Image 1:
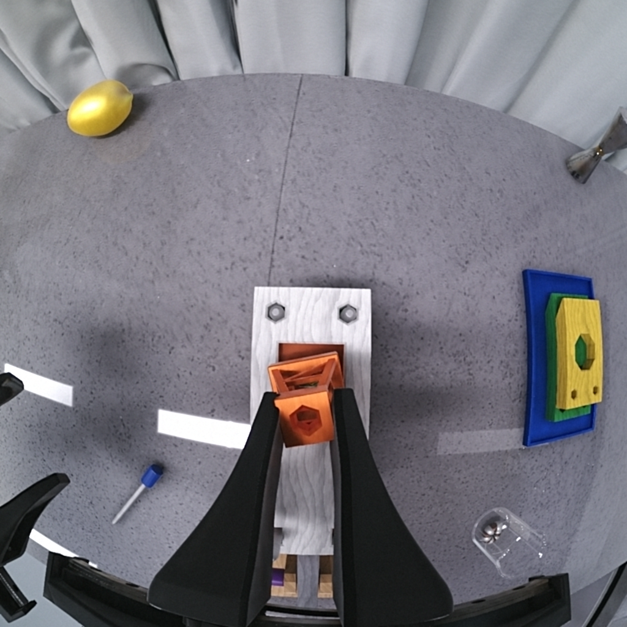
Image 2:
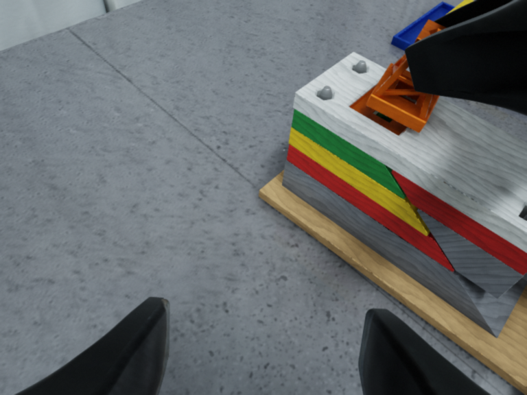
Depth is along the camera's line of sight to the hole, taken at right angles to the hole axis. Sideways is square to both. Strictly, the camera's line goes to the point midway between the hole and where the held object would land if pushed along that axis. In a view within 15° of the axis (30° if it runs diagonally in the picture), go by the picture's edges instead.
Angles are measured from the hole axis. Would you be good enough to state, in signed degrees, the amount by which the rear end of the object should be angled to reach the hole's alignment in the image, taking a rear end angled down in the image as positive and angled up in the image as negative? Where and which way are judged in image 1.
-8°

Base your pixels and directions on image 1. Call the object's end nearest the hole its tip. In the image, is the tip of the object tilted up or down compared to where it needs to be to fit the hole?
up

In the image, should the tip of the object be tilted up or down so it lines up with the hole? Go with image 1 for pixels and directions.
down

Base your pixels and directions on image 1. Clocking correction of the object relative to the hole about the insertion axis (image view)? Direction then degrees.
CW 12 deg

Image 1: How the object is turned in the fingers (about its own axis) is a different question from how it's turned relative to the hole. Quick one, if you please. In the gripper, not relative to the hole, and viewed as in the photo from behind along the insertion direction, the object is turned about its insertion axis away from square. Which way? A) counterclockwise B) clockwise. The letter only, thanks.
A

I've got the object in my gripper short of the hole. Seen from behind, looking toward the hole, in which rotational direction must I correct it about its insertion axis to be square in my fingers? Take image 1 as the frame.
Clockwise

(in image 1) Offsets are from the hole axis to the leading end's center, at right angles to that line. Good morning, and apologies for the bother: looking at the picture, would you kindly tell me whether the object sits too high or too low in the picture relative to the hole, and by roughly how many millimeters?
Too low, by 5.7 mm
